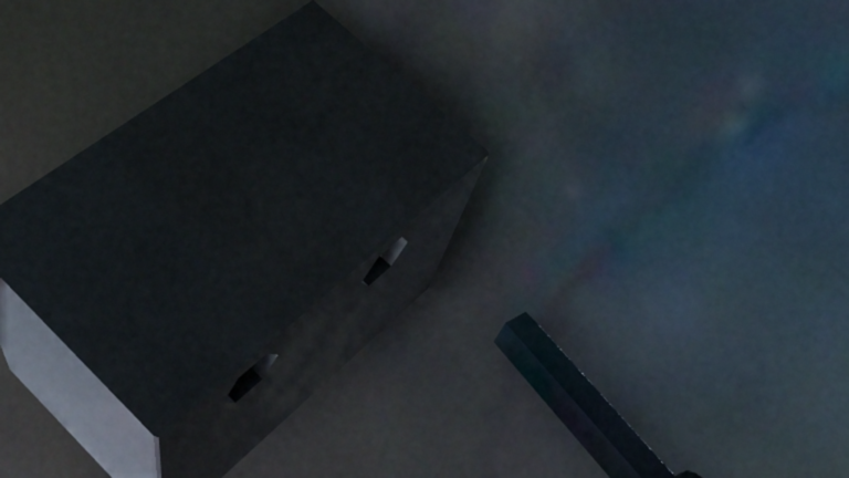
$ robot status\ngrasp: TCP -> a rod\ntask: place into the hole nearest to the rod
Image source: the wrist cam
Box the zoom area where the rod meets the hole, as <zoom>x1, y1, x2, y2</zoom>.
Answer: <zoom>310, 80, 680, 450</zoom>
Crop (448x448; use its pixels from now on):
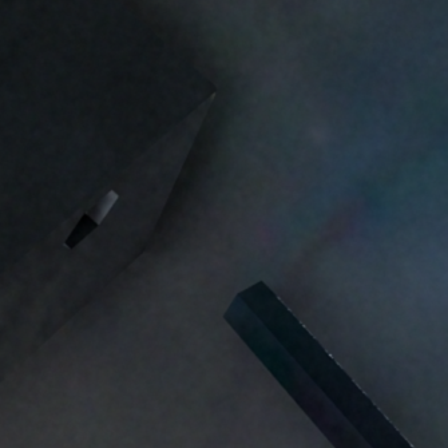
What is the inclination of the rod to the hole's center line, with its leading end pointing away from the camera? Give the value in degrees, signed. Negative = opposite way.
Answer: 20
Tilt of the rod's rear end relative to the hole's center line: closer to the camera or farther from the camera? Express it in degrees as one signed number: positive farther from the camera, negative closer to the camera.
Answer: -20
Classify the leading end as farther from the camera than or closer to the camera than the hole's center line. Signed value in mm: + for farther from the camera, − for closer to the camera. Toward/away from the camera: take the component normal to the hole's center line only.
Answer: 3.3
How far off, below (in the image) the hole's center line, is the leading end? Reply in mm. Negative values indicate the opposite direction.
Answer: -5.7
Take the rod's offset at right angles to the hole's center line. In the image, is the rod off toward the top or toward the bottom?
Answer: Top
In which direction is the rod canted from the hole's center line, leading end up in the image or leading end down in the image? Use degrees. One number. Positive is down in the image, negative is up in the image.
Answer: -6
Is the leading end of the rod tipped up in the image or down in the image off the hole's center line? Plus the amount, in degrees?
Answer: up, 6 degrees
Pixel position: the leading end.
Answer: (247, 302)
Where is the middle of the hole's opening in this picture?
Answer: (91, 220)
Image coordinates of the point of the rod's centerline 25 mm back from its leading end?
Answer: (373, 446)
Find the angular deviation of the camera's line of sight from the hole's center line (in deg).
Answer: 77 degrees
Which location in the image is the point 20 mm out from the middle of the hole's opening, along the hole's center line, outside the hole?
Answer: (203, 323)
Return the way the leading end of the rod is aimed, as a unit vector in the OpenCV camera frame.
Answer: [-0.56, -0.64, 0.53]
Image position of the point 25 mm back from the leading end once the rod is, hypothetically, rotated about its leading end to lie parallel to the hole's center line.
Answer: (394, 436)
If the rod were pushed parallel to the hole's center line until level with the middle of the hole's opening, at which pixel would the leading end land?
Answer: (124, 191)
